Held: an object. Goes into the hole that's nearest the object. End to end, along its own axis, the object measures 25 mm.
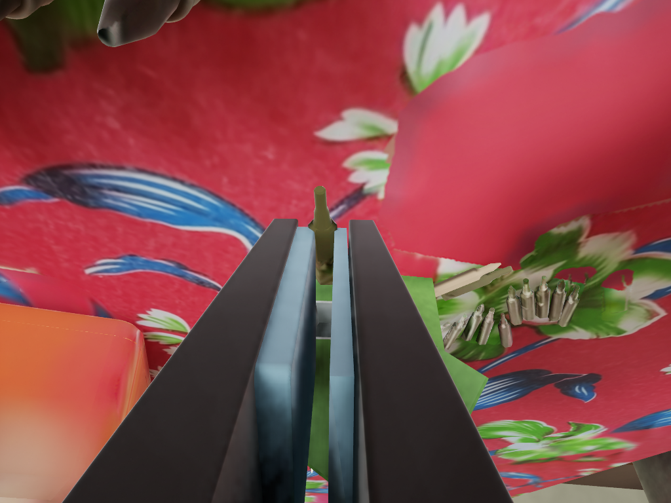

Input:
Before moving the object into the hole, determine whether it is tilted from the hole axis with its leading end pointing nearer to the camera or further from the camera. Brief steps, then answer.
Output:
Leading end at (326, 277)
20 mm back along its center line: (321, 211)
If it were straight, that would be at (321, 225)
The difference has a component of 14.6 px further from the camera
At about 5.54 px/mm, that's 14.6 / 5.54 = 2.6 mm
Its tail end leans asin(2.6 / 20) = 7° that way, so its leading end points nearer to the camera
Answer: nearer
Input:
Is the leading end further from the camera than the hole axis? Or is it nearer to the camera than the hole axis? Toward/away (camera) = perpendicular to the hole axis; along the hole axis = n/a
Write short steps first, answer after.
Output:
Leading end at (326, 277), hole at (327, 319)
Gap along the axis ≈ 14.9 mm
Pushed straight in, it lands at (329, 303)
Its miss has a component of 15.5 px further from the camera
Scale that way ≈ 4.23 px/mm
Offset = 15.5 / 4.23 = 3.7 mm
Answer: further
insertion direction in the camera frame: [0.02, 0.46, 0.89]
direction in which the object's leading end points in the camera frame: [0.02, 0.57, 0.82]
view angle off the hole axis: 18 degrees
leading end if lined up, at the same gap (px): (324, 295)
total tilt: 8 degrees
